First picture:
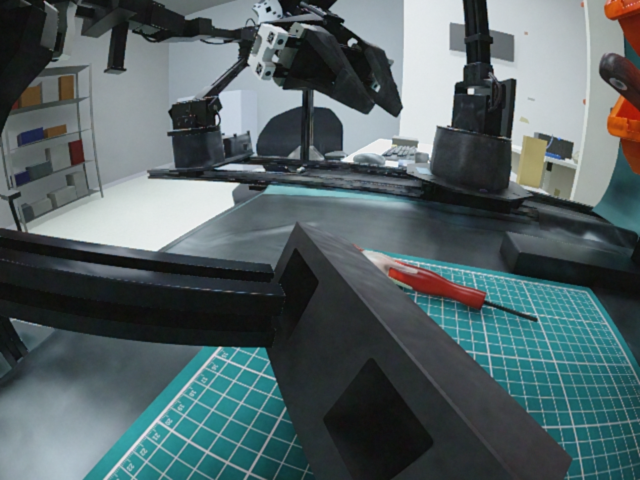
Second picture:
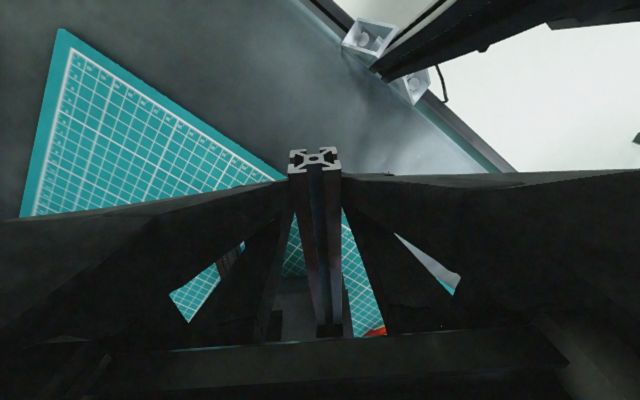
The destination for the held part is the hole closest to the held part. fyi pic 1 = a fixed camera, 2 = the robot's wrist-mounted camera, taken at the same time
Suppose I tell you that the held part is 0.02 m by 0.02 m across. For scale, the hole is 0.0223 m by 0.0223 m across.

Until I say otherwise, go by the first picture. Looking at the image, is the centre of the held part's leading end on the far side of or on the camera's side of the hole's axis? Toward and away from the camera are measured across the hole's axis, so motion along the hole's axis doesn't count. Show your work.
Leading end at (270, 304), hole at (291, 292)
Gap along the axis ≈ 4.6 mm
Pushed straight in, it lands at (283, 307)
Its miss has a component of 5.2 px away from the camera
Scale that way ≈ 1.4 px/mm
Offset = 5.2 / 1.4 = 3.7 mm
So: far side
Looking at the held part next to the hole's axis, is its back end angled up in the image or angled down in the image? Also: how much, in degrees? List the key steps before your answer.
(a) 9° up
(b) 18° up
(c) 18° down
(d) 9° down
Leading end at (270, 304)
50 mm back along its center line: (111, 290)
If it were straight, that would be at (111, 264)
The difference has a component of 25.8 px down in the image
At about 3.5 px/mm, that's 25.8 / 3.5 = 7.4 mm
Its back end leans asin(7.4 / 50) = 9° that way, so its leading end points up in the image
So: d
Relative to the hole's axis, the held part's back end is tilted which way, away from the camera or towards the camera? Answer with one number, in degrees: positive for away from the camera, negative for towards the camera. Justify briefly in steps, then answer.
If it were straight, the held part would be seen about 67° from end-on
It's seen about 73° from end-on
Its back end leans 73 - 67 = 6° away from the camera, so its leading end points towards the camera
So: 6
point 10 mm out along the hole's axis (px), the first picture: (262, 285)
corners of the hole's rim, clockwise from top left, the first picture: (295, 246), (319, 282), (287, 342), (270, 299)
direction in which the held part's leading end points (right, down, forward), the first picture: [0.89, 0.12, 0.44]
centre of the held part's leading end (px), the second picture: (328, 311)
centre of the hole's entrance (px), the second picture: (328, 321)
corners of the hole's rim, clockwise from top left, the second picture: (314, 307), (340, 305), (343, 336), (315, 338)
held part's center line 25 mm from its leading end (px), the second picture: (327, 296)
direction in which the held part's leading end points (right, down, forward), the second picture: [0.07, 0.78, 0.62]
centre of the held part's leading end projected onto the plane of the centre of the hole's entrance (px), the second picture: (328, 312)
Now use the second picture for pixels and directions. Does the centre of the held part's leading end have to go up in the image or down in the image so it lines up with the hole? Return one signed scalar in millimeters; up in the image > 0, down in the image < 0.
-6.4
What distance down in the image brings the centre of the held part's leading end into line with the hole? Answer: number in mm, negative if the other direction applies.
6.4
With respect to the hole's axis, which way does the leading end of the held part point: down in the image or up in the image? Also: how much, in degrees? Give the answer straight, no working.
10° down
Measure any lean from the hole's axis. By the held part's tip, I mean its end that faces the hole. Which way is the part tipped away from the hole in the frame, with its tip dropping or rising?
dropping
